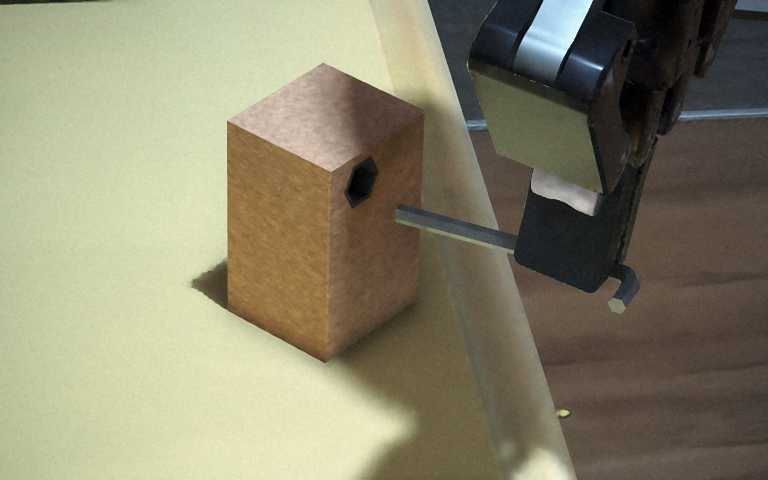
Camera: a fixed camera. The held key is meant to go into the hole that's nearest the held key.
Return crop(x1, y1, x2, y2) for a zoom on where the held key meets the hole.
crop(320, 100, 550, 330)
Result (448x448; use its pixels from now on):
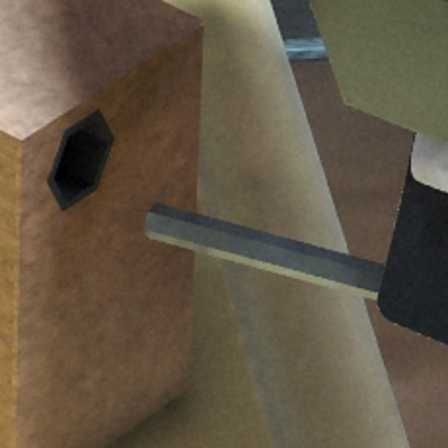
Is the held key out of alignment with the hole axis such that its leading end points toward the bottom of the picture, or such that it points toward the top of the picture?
Down
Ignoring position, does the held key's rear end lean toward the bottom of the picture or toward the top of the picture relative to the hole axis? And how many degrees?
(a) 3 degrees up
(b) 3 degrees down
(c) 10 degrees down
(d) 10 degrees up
d
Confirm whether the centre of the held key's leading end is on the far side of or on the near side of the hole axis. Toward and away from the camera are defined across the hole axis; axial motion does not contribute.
Far side
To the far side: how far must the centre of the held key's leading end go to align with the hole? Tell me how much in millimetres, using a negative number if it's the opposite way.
-3.3
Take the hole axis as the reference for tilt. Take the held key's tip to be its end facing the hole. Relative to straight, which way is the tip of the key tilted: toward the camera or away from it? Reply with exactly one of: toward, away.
toward
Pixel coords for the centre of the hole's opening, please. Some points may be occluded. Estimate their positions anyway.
(80, 160)
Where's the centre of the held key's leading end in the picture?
(151, 220)
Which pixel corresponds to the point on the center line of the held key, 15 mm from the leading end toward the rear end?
(265, 251)
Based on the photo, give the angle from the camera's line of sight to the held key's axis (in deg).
69
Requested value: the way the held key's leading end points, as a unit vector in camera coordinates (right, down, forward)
[-0.90, -0.25, 0.35]
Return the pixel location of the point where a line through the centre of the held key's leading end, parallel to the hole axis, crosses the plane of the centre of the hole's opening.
(83, 186)
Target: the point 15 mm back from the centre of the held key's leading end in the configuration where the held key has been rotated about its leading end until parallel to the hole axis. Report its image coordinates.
(248, 268)
